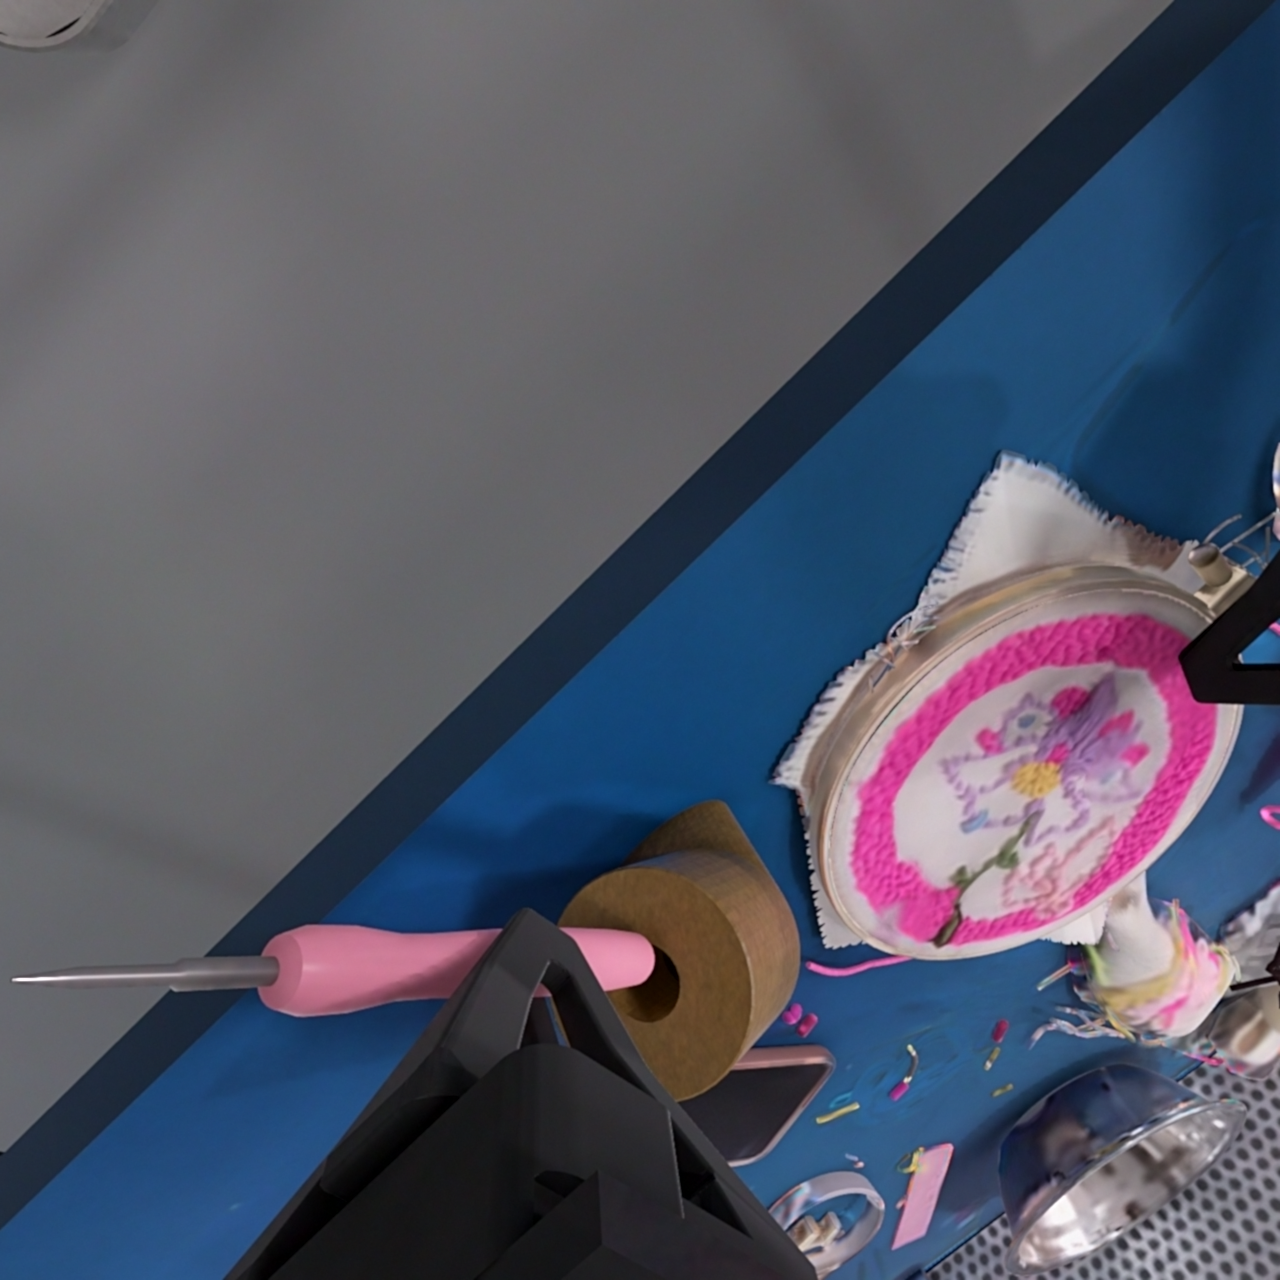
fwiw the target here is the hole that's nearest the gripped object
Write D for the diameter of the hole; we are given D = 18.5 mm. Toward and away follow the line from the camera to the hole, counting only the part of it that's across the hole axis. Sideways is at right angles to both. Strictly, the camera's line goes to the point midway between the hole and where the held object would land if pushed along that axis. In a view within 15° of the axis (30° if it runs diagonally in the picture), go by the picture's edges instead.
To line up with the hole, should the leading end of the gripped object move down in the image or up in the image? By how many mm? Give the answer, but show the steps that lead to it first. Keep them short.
Leading end at x=635, y=958, hole at x=644, y=982
Gap along the axis ≈ 3.2 mm
Pushed straight in, it lands at x=641, y=955
Its miss has a component of 24.9 px up in the image
Scale that way ≈ 4.33 px/mm
Offset = 24.9 / 4.33 = 5.8 mm
So: down, 5.8 mm

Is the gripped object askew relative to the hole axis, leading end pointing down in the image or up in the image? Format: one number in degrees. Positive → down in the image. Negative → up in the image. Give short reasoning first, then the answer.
Leading end at x=635, y=958
50 mm back along its center line: x=498, y=963
If it were straight, that would be at x=529, y=1016
The difference has a component of 62.2 px up in the image
At about 5.46 px/mm, that's 62.2 / 5.46 = 11.4 mm
Its tail end leans asin(11.4 / 50) = 13° that way, so its leading end points down in the image
So: 13

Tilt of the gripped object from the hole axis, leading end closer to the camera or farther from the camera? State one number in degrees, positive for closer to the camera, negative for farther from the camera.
3
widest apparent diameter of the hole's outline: 82 px
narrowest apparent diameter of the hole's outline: 69 px
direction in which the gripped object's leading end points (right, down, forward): [0.53, 0.28, 0.80]
